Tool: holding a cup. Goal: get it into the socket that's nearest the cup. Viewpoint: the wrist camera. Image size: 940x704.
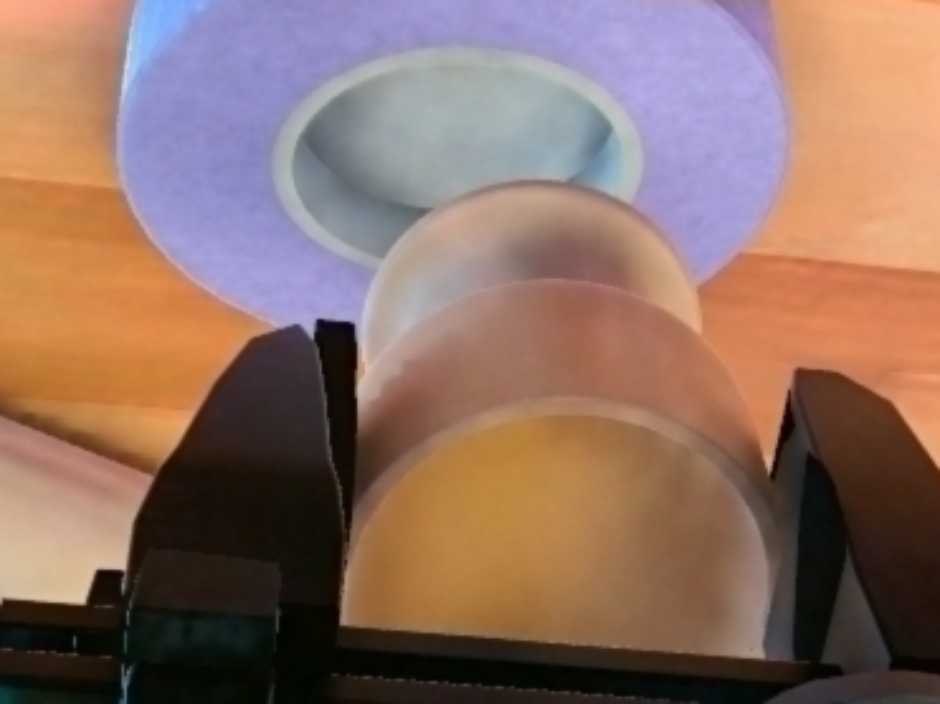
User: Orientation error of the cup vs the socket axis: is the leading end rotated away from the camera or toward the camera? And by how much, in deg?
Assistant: Away, 27°
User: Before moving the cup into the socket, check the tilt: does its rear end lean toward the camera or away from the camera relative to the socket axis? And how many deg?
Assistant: Toward, 27°
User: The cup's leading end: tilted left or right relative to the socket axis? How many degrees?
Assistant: Left, 1°
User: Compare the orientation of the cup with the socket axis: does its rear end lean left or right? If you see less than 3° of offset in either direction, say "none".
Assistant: none
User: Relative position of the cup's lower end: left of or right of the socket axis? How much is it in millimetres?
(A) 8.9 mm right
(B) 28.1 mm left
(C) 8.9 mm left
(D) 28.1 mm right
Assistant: A
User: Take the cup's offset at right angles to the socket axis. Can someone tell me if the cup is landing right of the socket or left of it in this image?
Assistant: It's landing right of it.
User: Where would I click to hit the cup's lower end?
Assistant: [532, 332]
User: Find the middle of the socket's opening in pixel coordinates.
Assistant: [458, 171]
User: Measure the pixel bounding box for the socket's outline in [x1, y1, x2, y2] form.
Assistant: [292, 60, 623, 269]
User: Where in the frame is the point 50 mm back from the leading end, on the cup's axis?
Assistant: [556, 566]
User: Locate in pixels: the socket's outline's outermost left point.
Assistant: [292, 177]
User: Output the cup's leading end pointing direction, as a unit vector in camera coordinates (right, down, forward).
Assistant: [-0.08, -0.37, 0.93]
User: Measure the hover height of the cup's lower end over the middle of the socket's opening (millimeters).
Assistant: 26.4 mm
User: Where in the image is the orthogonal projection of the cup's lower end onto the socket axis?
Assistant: [461, 334]
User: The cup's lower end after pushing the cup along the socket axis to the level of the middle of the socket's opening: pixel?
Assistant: [524, 170]
